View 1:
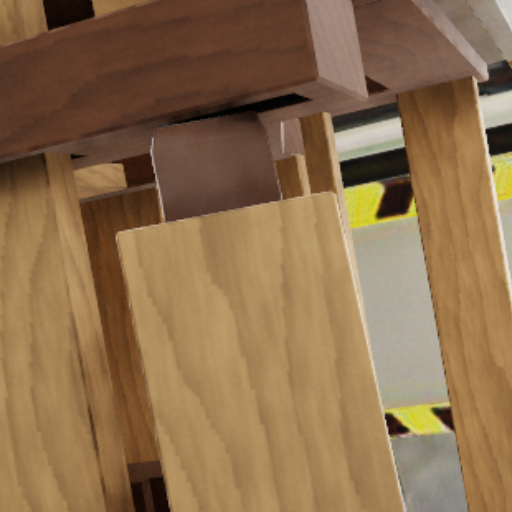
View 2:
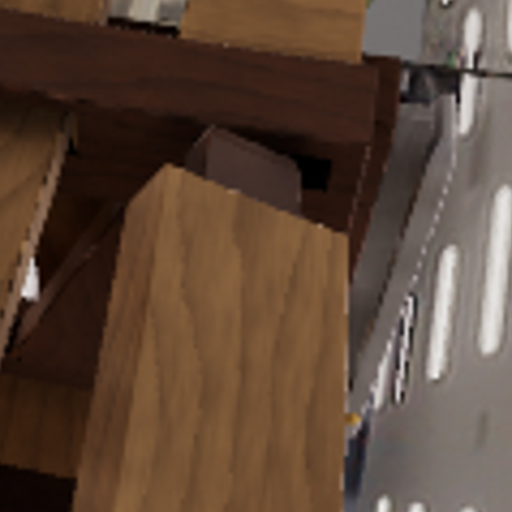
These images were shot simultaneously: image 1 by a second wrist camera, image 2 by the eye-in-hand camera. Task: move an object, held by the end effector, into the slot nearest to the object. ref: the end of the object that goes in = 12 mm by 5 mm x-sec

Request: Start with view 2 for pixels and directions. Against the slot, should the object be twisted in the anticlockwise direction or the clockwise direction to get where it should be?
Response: anticlockwise

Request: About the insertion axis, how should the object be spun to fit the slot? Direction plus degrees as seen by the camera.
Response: CCW 26°

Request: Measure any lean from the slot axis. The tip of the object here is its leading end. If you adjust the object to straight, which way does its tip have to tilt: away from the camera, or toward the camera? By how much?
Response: Toward the camera, 5 degrees

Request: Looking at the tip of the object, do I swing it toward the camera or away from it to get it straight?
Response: Toward

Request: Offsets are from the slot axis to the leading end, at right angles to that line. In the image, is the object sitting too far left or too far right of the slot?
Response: Left

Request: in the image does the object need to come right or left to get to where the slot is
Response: right

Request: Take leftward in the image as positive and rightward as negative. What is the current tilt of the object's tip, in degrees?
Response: 4°

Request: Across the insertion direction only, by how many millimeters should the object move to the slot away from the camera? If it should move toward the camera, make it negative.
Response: +4 mm

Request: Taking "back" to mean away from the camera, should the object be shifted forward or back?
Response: back

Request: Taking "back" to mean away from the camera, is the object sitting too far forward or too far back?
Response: too far forward
